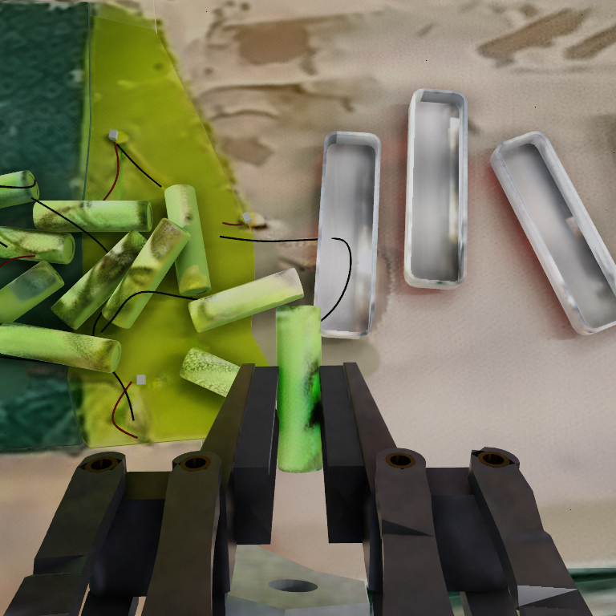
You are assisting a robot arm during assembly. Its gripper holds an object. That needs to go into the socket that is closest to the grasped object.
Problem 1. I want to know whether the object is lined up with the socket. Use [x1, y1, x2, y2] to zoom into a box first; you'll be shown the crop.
[100, 246, 470, 616]
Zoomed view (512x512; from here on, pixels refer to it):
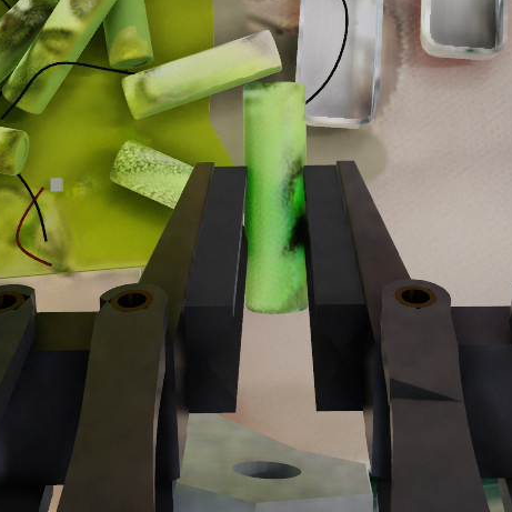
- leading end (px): (277, 308)
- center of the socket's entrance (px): (266, 469)
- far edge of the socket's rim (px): (267, 461)
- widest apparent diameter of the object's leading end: 64 px
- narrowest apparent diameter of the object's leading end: 13 px
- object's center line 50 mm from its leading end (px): (274, 92)
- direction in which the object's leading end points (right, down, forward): [0.02, 1.00, -0.09]
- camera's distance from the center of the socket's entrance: 19.2 cm
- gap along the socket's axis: 34 mm
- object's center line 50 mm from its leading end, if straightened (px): (289, 97)
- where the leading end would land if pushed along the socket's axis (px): (267, 469)

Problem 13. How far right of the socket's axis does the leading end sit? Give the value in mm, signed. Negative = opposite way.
0

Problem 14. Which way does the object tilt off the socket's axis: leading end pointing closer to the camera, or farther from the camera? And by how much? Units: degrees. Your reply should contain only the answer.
farther, 8.3°

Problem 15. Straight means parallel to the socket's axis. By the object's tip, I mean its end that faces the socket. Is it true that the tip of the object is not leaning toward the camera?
Yes

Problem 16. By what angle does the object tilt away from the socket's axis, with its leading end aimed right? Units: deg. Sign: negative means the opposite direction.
4.3
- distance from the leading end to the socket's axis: 0 mm
